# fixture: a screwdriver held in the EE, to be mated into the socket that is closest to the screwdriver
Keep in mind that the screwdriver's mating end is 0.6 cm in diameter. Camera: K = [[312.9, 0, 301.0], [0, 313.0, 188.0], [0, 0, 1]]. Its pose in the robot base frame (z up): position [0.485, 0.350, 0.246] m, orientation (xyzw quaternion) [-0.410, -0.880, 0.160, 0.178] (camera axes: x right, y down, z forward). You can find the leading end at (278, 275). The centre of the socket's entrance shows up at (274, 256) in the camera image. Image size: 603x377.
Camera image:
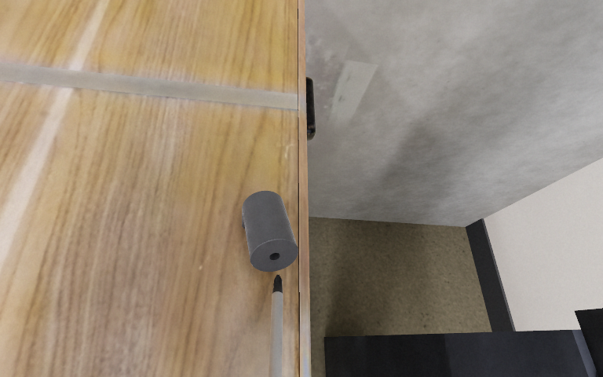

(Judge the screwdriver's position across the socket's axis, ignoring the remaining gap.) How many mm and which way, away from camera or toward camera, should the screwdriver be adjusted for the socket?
2.6 mm toward the camera.

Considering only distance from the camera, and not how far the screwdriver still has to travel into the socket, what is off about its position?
It is too far from the camera

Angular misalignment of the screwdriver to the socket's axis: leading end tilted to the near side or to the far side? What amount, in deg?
far side, 7°

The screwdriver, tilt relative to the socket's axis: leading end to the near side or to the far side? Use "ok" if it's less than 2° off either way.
far side

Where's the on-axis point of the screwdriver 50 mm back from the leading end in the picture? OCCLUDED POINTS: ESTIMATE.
(275, 361)

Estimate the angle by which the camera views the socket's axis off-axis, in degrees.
52°

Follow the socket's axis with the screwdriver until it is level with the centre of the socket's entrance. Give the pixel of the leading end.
(274, 259)

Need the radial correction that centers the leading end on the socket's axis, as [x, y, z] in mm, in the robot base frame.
[-0.9, -0.7, 2.4]

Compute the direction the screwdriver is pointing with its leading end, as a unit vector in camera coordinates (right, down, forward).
[-0.04, -0.55, 0.83]

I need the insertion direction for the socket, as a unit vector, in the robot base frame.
[-0.59, -0.67, -0.45]

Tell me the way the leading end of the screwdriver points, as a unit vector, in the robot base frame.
[-0.71, -0.48, -0.51]

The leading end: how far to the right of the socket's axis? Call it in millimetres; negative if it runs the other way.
-0.7

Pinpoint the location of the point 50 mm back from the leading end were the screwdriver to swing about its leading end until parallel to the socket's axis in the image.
(298, 362)

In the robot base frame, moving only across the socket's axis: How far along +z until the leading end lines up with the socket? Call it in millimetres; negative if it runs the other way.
+2.4

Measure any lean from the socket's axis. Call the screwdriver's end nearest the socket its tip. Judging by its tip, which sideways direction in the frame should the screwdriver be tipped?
Left

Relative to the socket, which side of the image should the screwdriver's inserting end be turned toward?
Left

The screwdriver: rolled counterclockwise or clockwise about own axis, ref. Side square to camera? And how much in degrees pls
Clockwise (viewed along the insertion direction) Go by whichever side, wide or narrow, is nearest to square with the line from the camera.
Unclear from this view: somewhere between 36° clockwise and 2° counterclockwise. I'd look again from closer, or from another side.

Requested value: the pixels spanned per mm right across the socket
1.6

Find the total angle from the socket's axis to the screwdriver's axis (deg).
13°
